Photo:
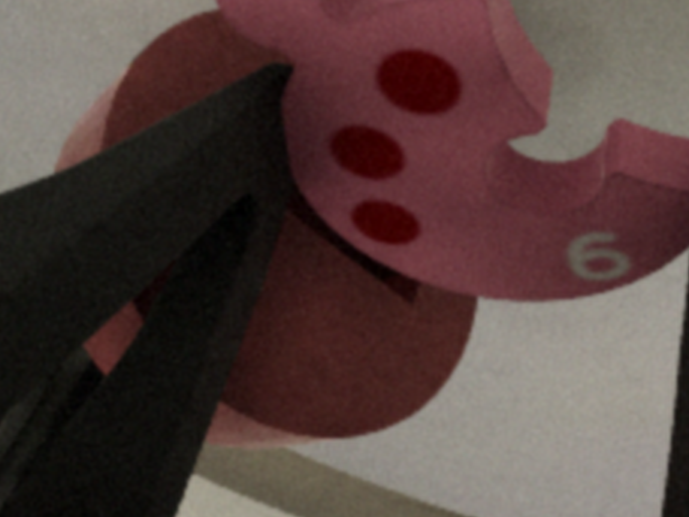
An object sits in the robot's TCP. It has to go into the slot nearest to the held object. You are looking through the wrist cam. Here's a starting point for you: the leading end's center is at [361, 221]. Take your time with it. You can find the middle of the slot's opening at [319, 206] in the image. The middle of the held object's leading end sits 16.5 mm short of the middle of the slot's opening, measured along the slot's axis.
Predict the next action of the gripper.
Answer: Turn the object 2.1° clockwise, as seen from its tail end. Shift the object 0.005 m up in the image and 0.010 m away from the camera. Then guide it straight in.
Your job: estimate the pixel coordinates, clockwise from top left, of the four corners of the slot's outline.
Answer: [223, 96], [426, 262], [412, 305], [197, 135]
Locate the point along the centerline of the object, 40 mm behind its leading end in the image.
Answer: [613, 91]
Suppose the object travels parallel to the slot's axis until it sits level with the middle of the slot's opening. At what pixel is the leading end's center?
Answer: [289, 255]
